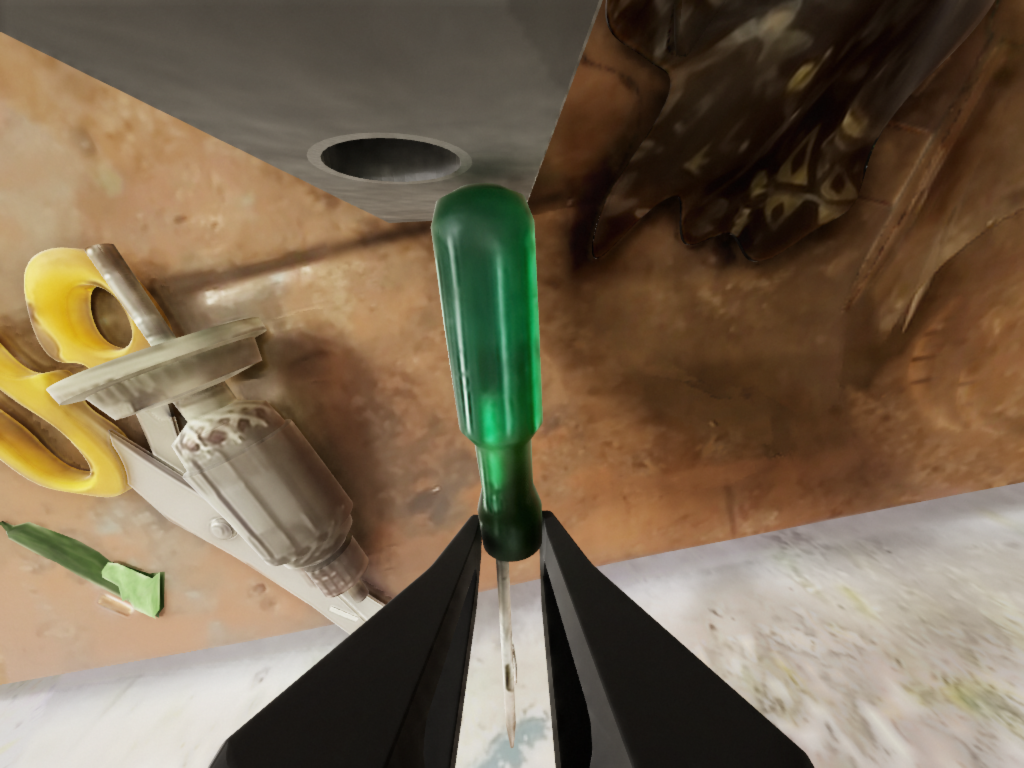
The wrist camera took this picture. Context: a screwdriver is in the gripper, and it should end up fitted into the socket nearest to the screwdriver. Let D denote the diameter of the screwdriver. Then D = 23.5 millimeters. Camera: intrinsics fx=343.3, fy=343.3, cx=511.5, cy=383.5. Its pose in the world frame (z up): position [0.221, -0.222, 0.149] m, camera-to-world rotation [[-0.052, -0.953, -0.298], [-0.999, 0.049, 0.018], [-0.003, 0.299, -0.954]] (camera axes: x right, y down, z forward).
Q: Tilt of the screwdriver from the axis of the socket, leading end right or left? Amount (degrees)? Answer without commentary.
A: Left, 1°
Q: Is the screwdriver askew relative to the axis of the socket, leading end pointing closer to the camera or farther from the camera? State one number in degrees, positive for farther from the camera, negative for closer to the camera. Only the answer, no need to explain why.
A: -1
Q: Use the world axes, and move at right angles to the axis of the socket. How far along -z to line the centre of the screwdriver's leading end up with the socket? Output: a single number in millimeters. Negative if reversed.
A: -7.7
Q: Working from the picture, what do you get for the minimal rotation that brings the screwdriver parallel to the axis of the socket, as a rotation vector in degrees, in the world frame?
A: [0, 1, -1]
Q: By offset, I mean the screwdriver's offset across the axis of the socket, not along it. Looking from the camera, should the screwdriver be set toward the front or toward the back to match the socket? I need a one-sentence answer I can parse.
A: It should be set toward the front.
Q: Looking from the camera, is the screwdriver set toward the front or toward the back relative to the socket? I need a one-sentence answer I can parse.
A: It is set toward the back.
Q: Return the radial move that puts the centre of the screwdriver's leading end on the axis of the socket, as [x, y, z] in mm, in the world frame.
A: [0.0, 15.9, 7.7]
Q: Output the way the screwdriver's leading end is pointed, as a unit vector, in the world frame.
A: [1.00, 0.02, 0.02]
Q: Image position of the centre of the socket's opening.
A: (394, 163)
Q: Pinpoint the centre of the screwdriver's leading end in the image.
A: (479, 186)
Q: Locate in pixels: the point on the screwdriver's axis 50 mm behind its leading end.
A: (497, 397)
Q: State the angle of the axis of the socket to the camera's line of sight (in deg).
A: 74°
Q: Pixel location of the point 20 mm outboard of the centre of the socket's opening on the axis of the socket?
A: (409, 269)
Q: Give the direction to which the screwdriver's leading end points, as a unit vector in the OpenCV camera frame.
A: [-0.07, -0.95, -0.31]
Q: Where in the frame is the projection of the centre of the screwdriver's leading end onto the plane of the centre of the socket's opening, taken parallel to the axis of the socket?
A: (478, 170)
